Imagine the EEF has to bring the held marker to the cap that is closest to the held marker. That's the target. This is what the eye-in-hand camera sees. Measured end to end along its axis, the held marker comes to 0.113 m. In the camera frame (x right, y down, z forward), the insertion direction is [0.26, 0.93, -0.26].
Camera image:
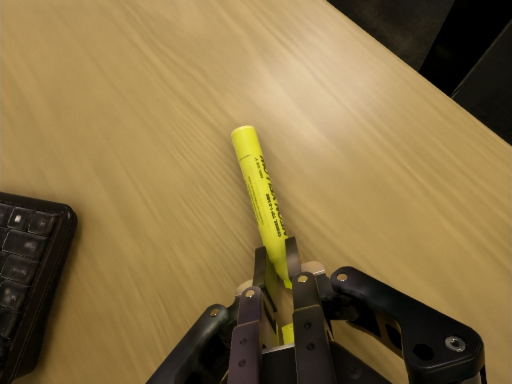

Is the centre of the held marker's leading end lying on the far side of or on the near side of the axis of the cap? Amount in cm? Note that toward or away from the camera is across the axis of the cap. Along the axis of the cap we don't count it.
Can't tell exactly from this view: somewhere between 0.70 cm to the near side and 0.50 cm to the far side. I'd look again from closer, or from another side.

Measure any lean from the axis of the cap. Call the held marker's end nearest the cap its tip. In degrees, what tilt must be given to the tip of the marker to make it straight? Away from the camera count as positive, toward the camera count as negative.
-4°

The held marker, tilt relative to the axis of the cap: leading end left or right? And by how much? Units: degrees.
1 degree right

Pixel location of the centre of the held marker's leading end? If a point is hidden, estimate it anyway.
[292, 289]

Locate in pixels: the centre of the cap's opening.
[292, 325]

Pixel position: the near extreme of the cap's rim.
[293, 327]

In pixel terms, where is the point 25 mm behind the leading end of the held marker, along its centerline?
[280, 251]

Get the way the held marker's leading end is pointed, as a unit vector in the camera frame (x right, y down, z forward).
[0.28, 0.94, -0.20]

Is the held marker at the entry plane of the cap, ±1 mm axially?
No

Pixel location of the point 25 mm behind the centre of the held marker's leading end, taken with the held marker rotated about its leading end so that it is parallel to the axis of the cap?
[281, 250]

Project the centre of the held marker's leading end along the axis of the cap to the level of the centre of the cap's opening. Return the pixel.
[301, 323]

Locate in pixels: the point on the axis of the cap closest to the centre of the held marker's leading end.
[283, 291]

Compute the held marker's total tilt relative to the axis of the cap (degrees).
4

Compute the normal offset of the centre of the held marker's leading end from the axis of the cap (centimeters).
0.57
